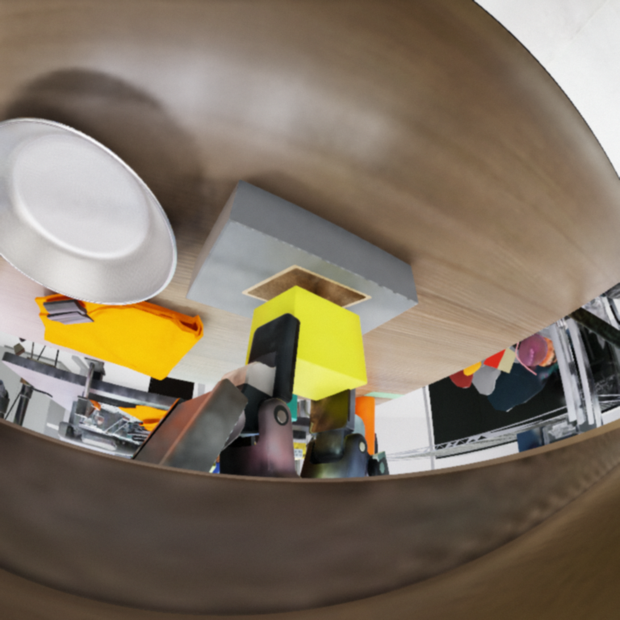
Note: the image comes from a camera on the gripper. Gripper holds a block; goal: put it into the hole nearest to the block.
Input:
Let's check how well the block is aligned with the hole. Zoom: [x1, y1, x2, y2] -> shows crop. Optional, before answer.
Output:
[200, 230, 450, 480]
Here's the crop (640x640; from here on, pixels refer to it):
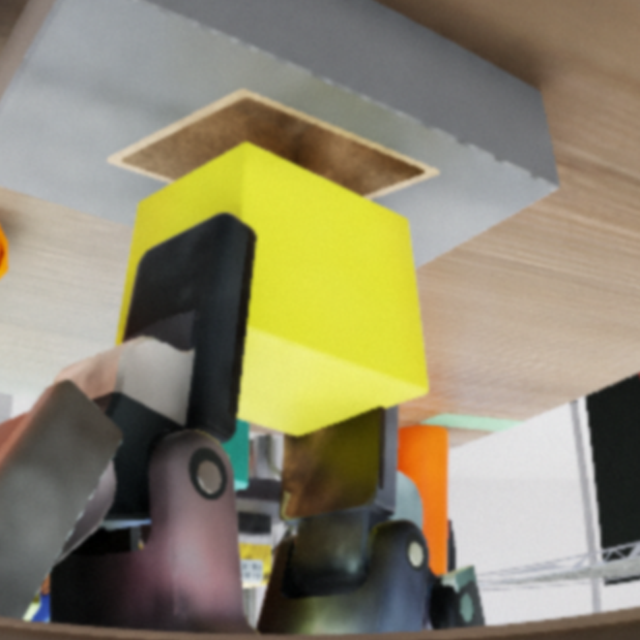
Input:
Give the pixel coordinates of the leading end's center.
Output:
(274, 210)
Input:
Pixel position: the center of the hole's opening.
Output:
(274, 165)
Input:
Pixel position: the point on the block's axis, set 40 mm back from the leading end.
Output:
(271, 387)
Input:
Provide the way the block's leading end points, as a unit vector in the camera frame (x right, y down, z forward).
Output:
[0.01, -0.73, 0.68]
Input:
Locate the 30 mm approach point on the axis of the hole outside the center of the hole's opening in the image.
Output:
(271, 302)
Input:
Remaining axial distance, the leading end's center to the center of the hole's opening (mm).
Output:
9.0 mm
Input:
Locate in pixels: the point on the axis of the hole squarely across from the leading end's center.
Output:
(273, 204)
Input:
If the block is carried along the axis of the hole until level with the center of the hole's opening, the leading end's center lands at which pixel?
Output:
(275, 172)
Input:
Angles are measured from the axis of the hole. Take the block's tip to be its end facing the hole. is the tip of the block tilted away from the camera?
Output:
yes
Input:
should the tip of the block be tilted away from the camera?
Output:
no
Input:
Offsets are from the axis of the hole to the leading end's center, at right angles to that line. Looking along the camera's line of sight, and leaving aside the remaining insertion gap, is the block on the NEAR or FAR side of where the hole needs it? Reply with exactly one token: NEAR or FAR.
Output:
FAR
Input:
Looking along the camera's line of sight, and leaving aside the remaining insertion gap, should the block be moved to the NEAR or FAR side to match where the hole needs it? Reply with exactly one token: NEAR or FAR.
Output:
NEAR
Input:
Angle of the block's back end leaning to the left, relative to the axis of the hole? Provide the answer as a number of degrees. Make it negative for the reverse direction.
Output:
0
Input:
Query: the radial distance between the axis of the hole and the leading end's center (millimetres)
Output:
2.5 mm
